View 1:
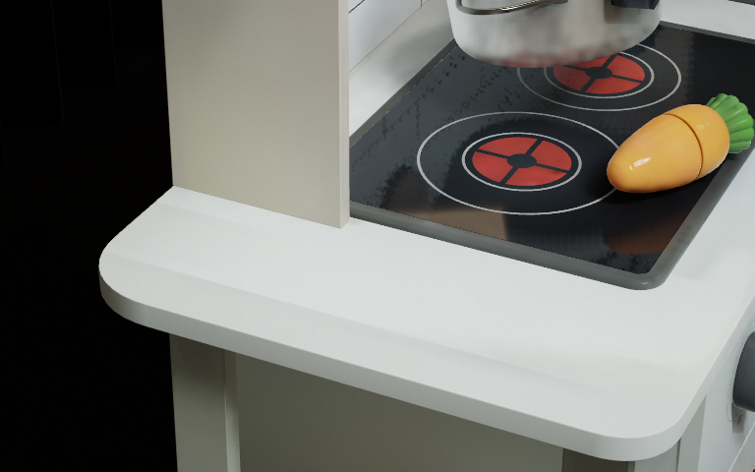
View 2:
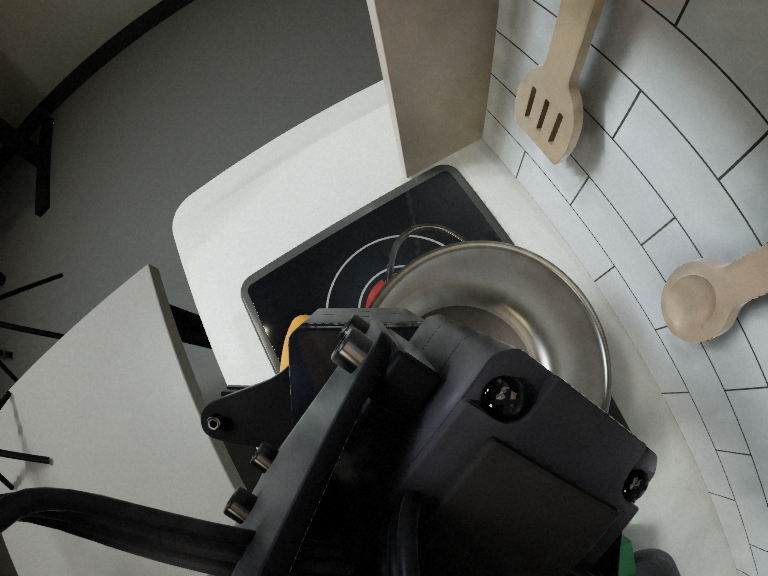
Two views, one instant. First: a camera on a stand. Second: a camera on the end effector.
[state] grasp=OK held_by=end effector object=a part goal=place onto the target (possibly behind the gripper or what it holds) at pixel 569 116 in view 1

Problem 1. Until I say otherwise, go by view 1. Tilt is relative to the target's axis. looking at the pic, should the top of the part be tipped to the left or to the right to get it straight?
right
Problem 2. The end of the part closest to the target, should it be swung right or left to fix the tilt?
It should be swung left.
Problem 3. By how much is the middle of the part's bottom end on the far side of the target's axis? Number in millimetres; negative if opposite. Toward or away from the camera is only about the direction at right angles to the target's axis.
10
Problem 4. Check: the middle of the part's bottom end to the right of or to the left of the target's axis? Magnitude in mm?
8 mm left
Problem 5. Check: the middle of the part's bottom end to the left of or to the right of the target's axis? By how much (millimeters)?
8 mm left
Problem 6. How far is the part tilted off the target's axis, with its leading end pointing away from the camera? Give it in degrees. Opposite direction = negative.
-8
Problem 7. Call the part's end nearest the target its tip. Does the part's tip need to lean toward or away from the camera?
It needs to lean away from the camera.
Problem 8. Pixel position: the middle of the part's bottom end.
[559, 39]
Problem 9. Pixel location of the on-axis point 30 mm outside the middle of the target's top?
[572, 66]
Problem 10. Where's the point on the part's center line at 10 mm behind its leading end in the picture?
[557, 21]
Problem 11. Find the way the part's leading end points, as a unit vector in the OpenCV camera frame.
[0.14, 0.92, 0.38]
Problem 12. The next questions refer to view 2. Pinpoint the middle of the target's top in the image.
[439, 383]
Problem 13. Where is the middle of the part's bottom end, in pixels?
[463, 382]
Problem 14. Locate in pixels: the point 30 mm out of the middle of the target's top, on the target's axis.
[440, 382]
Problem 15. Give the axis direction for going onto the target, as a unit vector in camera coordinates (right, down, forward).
[0.14, 0.26, 0.96]
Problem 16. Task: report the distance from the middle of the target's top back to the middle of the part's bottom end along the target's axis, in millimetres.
40
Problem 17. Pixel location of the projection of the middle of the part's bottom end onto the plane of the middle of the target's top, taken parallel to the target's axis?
[459, 383]
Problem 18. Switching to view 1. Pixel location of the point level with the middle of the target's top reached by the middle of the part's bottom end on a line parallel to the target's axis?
[555, 107]
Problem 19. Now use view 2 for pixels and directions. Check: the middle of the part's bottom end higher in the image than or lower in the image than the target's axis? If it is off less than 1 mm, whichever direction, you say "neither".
neither
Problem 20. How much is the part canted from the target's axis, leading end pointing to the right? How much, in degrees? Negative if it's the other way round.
-12
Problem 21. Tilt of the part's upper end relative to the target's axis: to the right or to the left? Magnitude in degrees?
12° right
